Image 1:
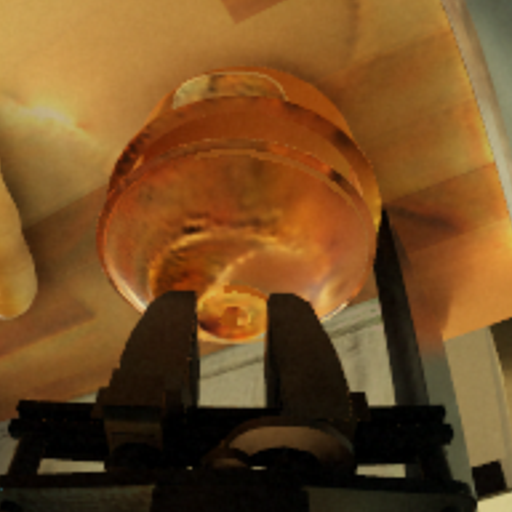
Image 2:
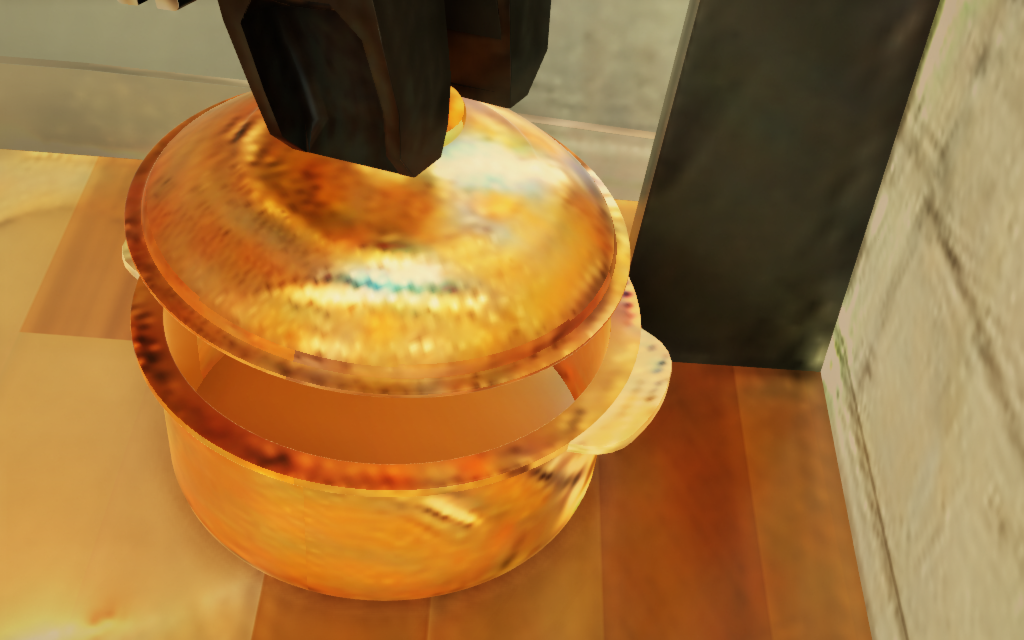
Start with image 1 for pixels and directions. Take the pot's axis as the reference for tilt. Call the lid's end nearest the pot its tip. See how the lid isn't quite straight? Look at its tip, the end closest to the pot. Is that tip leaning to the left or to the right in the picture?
Left
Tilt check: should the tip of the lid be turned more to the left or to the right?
right
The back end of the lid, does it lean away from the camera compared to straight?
Yes
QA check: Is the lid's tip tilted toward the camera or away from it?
The tip is tilted 3.7° toward the camera.
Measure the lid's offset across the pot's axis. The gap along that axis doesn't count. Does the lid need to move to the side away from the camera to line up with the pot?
Yes
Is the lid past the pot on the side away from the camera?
No
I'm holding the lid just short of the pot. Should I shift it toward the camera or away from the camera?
I should shift it away from the camera.
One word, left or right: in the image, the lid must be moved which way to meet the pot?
right
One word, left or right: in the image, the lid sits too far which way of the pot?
left
